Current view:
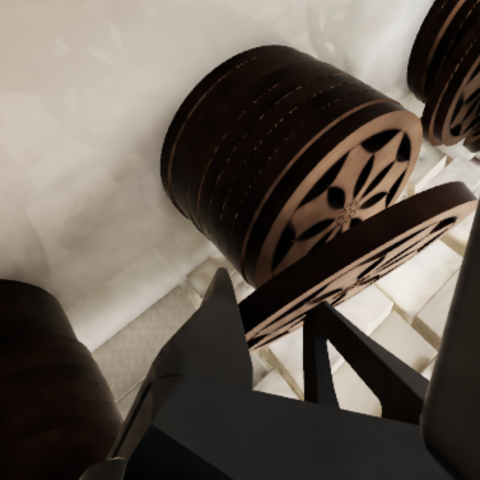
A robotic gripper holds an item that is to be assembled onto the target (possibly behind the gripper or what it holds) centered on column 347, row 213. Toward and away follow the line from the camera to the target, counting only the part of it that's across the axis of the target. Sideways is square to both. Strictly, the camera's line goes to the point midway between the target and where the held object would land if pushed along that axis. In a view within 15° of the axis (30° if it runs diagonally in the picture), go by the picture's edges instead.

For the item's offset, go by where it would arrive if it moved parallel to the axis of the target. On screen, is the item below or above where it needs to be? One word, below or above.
below
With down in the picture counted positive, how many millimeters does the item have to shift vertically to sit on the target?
-24.2 mm
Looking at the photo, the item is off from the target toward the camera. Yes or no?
Yes
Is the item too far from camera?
No
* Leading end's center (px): (339, 268)
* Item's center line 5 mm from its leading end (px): (345, 278)
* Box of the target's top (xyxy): [255, 110, 422, 301]
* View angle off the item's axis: 82 deg
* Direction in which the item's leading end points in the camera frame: [-0.48, -0.77, 0.41]
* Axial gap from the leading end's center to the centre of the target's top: 27.0 mm
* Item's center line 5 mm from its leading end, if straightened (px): (347, 276)
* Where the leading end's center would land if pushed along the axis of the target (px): (301, 232)
